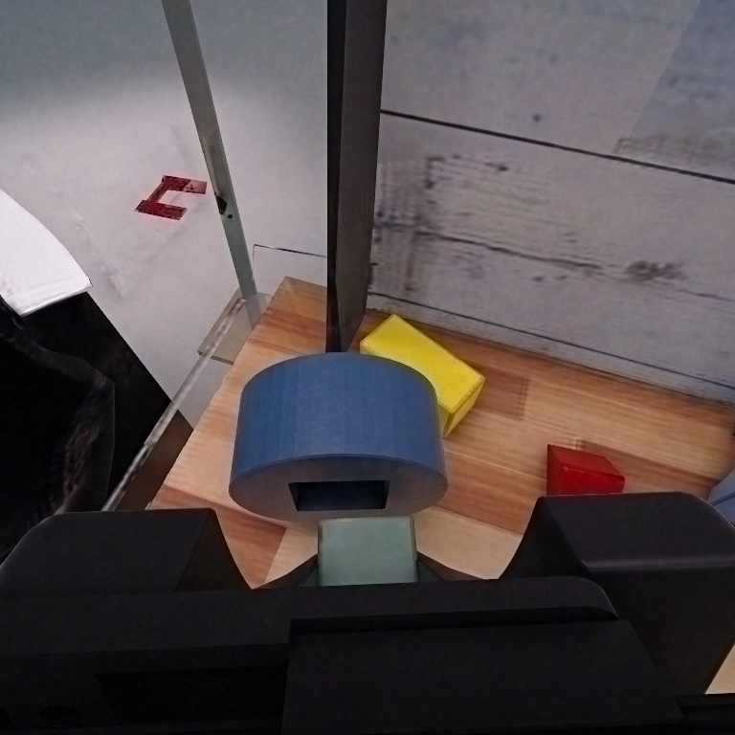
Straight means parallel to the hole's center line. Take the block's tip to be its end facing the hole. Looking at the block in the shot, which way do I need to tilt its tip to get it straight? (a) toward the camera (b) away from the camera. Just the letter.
b

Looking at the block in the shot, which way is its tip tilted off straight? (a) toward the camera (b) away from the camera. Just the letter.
a

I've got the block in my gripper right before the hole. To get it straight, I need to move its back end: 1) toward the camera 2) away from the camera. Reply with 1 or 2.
1

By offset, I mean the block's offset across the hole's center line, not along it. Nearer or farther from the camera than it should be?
nearer

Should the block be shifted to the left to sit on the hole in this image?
Yes

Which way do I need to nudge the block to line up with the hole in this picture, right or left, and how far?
Left, 8.1 mm

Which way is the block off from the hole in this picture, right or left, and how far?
Right, 8.1 mm
